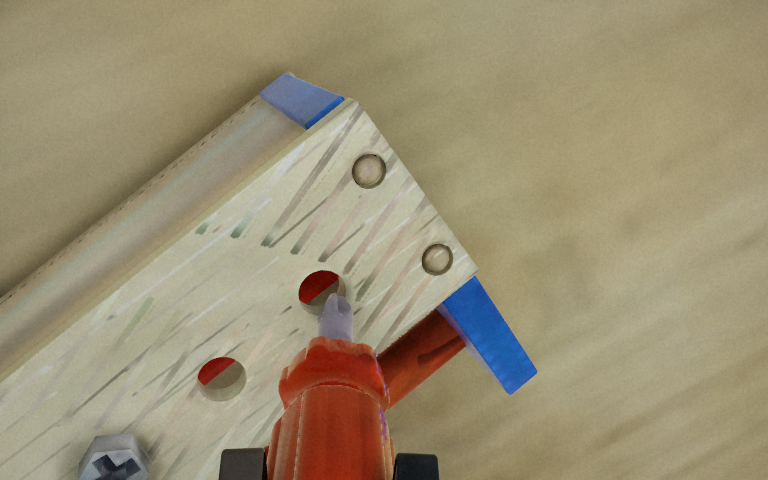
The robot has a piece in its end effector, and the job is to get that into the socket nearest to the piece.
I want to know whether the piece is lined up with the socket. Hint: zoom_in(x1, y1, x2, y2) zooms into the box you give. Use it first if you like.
zoom_in(270, 240, 410, 380)
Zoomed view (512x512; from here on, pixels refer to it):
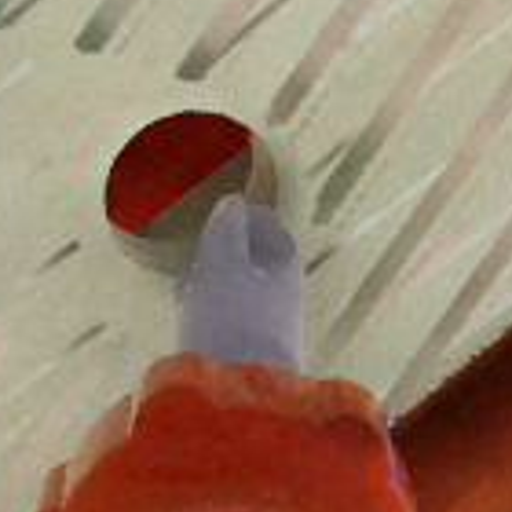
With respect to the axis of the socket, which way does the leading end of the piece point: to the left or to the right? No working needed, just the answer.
right
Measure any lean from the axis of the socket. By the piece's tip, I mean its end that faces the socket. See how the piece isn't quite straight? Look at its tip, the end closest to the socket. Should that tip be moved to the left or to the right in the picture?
Left
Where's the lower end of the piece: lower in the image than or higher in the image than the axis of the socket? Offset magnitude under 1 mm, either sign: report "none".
none
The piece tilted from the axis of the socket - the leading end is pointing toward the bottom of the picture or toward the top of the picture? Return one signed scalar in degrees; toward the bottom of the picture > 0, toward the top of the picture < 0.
-1
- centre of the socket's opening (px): (191, 194)
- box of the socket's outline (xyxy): [105, 111, 275, 276]
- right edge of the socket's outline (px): (276, 186)
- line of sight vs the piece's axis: 21°
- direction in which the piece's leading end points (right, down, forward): [-0.05, -0.28, 0.96]
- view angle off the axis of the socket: 23°
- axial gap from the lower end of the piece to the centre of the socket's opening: 8.7 mm
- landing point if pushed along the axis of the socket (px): (216, 186)
